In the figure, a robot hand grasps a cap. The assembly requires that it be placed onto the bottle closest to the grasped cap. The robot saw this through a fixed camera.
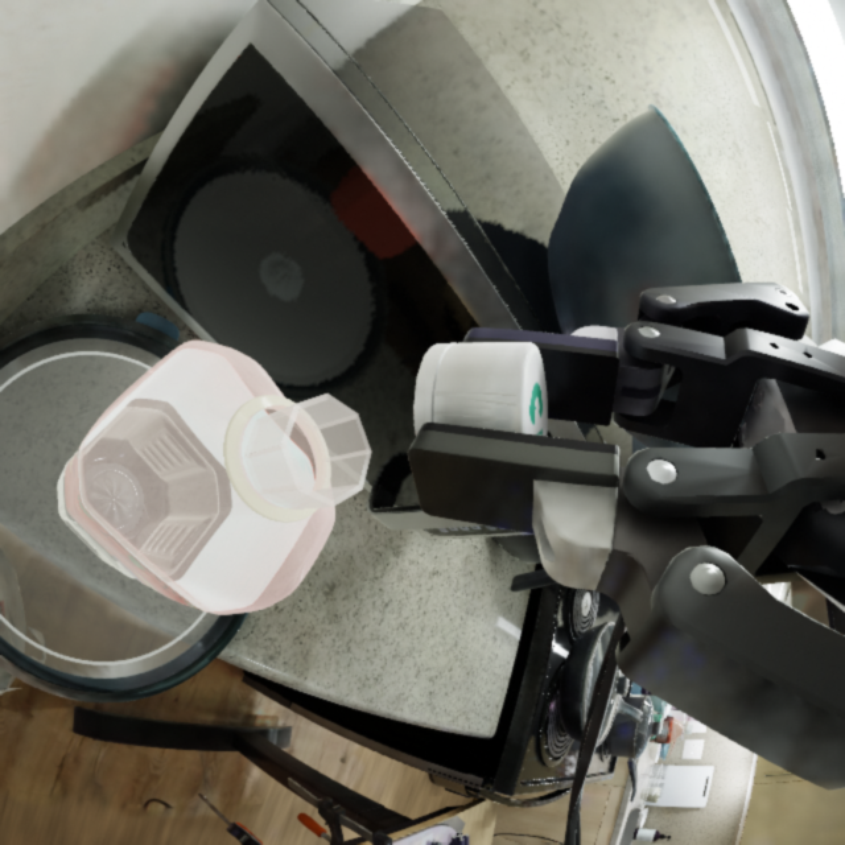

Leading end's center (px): [440, 413]
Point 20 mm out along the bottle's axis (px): [395, 434]
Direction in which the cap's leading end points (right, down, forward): [-0.89, -0.01, 0.45]
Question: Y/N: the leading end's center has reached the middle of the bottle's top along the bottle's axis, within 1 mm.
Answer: No
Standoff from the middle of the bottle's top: 0.016 m
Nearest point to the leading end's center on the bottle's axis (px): [381, 437]
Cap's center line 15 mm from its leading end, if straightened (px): [496, 399]
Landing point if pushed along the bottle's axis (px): [390, 425]
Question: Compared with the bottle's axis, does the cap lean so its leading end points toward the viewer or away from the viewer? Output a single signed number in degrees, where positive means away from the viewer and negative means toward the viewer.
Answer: -11
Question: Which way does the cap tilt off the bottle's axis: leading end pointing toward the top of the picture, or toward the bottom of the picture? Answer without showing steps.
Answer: Up
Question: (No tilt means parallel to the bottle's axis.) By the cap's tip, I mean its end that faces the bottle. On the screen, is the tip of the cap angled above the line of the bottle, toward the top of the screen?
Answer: Yes
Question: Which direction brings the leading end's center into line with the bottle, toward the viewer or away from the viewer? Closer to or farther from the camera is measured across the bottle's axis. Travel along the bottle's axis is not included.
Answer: Toward
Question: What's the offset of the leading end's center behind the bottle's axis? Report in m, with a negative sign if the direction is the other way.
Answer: 0.021
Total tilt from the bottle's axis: 17°
